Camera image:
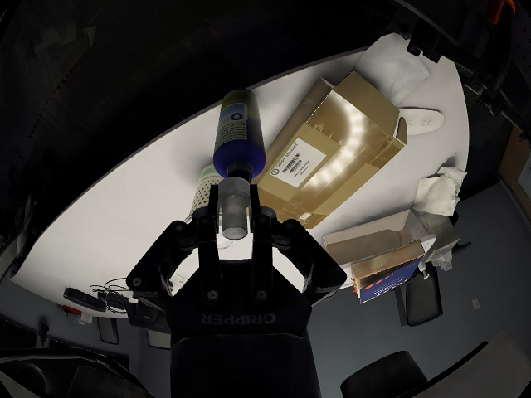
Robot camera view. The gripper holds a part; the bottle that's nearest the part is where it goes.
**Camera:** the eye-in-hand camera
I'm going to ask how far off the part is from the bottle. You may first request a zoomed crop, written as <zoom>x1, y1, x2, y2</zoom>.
<zoom>180, 140, 300, 260</zoom>
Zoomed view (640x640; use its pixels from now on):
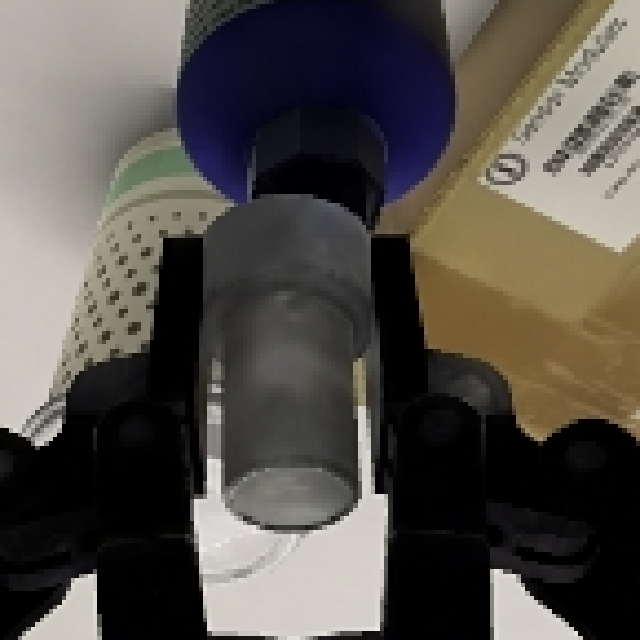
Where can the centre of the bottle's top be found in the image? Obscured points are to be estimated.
(316, 204)
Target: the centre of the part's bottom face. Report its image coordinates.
(286, 256)
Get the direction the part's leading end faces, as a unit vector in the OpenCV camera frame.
[-0.10, -0.76, 0.64]
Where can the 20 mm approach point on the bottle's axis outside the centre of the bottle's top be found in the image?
(318, 295)
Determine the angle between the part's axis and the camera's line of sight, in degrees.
46.8 degrees
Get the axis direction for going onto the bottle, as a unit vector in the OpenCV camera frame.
[-0.09, -0.76, 0.64]
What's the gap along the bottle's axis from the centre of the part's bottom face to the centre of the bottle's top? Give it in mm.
9.5 mm
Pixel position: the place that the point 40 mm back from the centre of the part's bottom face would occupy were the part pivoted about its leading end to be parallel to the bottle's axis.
(287, 466)
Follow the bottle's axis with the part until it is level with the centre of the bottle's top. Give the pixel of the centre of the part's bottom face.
(286, 215)
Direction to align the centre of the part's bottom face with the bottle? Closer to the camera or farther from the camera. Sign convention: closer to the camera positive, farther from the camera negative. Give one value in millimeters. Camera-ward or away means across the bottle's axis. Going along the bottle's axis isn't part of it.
2.5
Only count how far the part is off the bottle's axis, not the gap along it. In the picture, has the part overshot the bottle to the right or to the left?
It has overshot to the left.
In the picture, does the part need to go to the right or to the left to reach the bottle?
It needs to go to the right.
